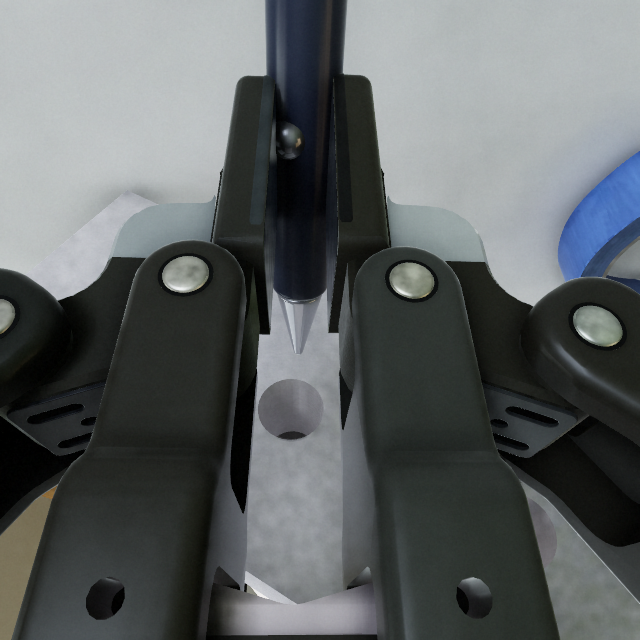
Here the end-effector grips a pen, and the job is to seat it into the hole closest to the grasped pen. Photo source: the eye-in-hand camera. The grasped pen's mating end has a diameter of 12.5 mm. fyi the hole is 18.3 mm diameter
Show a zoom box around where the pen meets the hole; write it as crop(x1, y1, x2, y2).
crop(160, 190, 450, 480)
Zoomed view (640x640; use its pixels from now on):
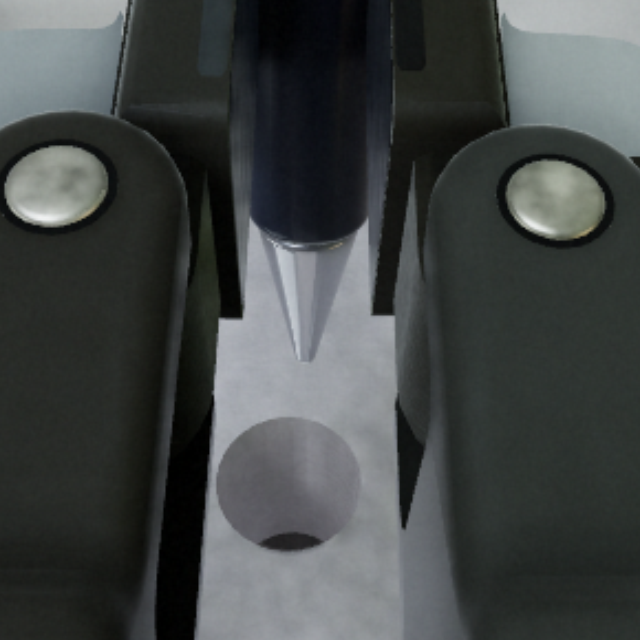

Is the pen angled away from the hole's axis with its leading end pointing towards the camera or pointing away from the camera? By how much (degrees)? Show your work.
If it were straight, the pen would be seen about 31° from end-on
It's seen about 47° from end-on
Its tail end leans 47 - 31 = 16° away from the camera, so its leading end points towards the camera
Answer: 16° towards

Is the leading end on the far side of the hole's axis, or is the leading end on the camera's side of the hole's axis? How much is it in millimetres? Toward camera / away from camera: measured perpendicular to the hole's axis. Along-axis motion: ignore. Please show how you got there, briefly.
Leading end at (305, 358), hole at (288, 481)
Gap along the axis ≈ 23.0 mm
Pushed straight in, it lands at (305, 451)
Its miss has a component of 29.7 px away from the camera
Scale that way ≈ 7.24 px/mm
Offset = 29.7 / 7.24 = 4.1 mm
Answer: 4.1 mm to the far side
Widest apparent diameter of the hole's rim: 146 px
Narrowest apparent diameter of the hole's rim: 133 px
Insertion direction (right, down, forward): [-0.04, 0.57, 0.82]
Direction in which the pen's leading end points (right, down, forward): [-0.04, 0.77, 0.63]
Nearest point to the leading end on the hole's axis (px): (285, 392)
